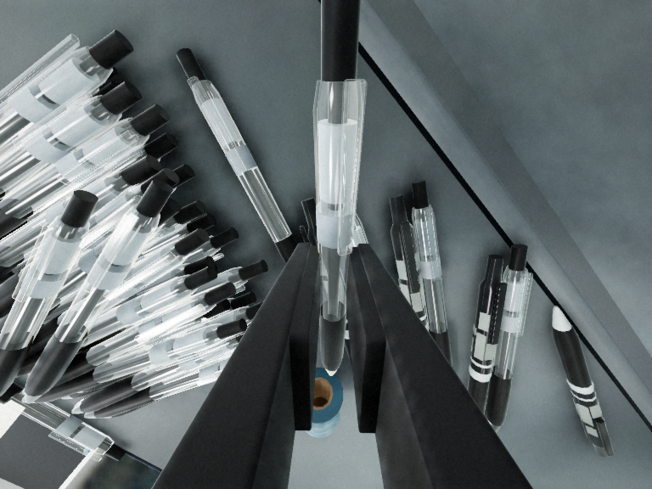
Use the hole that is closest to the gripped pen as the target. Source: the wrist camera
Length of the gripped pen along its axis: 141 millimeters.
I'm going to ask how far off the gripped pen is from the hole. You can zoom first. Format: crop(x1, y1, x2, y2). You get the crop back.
crop(280, 340, 390, 450)
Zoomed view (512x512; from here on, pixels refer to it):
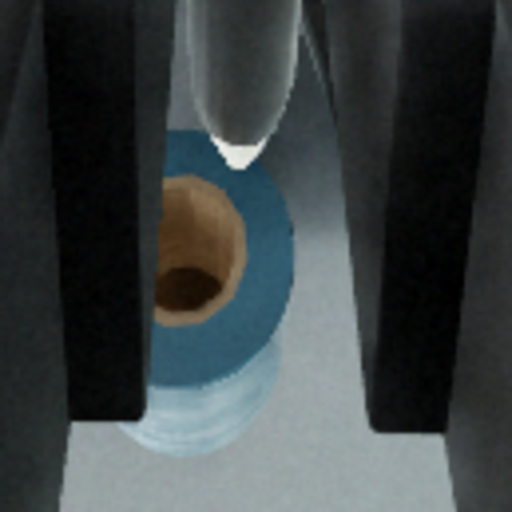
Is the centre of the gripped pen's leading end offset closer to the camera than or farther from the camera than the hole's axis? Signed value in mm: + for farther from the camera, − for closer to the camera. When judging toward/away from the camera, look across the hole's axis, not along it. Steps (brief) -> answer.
Leading end at x=239, y=158, hole at x=180, y=247
Gap along the axis ≈ 1.8 mm
Pushed straight in, it lands at x=238, y=164
Its miss has a component of 81.1 px farther from the camera
Scale that way ≈ 9.71 px/mm
Offset = 81.1 / 9.71 = 8.4 mm
Final answer: 8.4
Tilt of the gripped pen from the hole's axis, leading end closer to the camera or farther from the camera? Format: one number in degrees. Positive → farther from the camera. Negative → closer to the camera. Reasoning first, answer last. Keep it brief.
Leading end at x=239, y=158
30 mm back along its center line: x=242, y=28
If it were straight, that would be at x=242, y=39
The difference has a component of 11.5 px farther from the camera
At about 10.06 px/mm, that's 11.5 / 10.06 = 1.1 mm
Its tail end leans asin(1.1 / 30) = 2° that way, so its leading end points closer to the camera
Final answer: -2
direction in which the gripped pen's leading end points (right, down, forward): [0.00, 0.78, 0.62]
